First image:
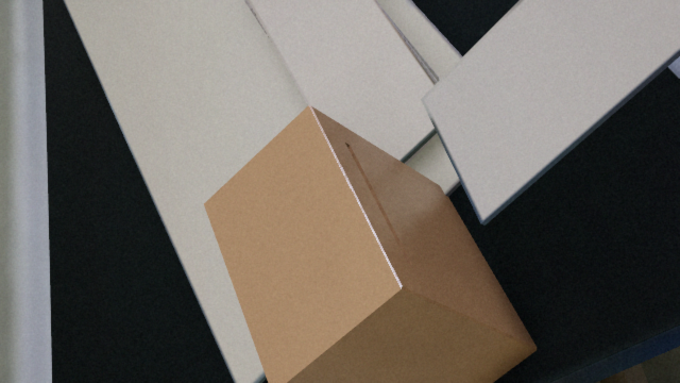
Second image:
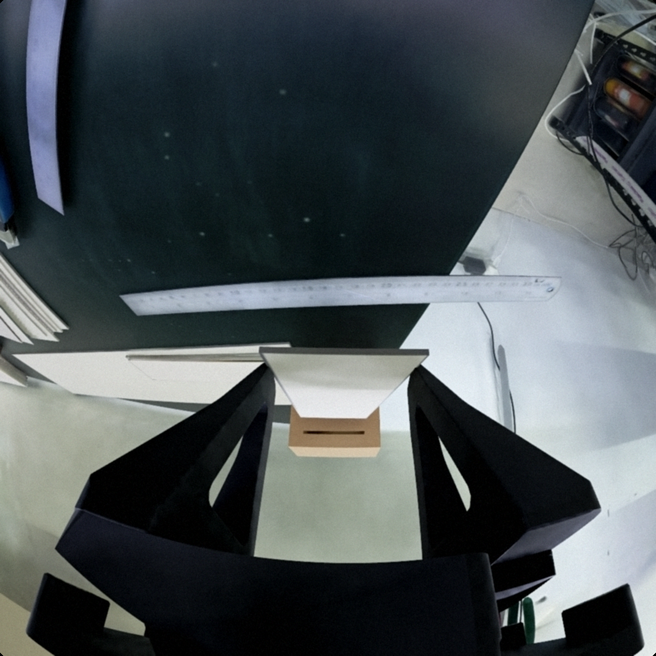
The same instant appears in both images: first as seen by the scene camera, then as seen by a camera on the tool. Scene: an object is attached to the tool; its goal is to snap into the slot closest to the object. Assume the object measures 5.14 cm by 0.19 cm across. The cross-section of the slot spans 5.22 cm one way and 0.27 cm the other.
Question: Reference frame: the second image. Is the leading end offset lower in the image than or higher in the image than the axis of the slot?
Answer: Higher
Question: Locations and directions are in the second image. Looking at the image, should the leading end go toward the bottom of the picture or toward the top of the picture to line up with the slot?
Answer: Down
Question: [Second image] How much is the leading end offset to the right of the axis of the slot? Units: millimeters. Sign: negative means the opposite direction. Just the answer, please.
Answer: 1.1
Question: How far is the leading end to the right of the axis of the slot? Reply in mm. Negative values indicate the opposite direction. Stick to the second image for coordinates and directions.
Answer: 1.1
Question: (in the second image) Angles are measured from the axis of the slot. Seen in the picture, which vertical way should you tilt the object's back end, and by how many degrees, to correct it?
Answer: Up, 9°
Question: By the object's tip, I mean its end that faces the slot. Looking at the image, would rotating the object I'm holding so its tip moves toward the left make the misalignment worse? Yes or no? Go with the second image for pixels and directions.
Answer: Yes
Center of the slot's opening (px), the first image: [377, 200]
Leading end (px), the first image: [450, 160]
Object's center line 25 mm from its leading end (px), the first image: [508, 105]
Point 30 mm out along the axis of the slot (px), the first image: [449, 138]
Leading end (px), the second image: [333, 416]
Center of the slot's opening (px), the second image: [333, 432]
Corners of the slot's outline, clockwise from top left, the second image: [303, 430], [364, 431], [364, 434], [303, 433]
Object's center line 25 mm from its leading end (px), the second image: [334, 412]
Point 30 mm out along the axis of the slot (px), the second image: [331, 423]
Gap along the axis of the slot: 24.7 mm
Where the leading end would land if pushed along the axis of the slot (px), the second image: [334, 424]
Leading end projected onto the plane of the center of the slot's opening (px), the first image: [391, 210]
